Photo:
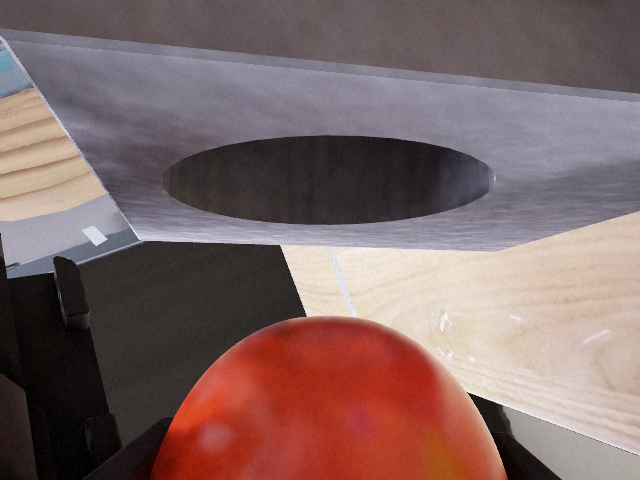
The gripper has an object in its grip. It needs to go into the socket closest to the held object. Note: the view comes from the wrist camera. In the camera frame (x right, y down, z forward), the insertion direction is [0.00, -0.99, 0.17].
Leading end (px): (327, 315)
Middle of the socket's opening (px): (327, 193)
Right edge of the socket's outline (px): (489, 192)
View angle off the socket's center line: 75°
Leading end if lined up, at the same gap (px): (328, 316)
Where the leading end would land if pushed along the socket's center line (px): (327, 180)
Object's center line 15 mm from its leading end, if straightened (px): (328, 404)
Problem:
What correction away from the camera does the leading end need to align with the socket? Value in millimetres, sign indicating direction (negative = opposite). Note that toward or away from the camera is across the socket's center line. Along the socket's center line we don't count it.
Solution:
+8.8
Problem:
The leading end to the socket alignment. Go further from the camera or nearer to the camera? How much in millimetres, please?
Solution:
8.8 mm further
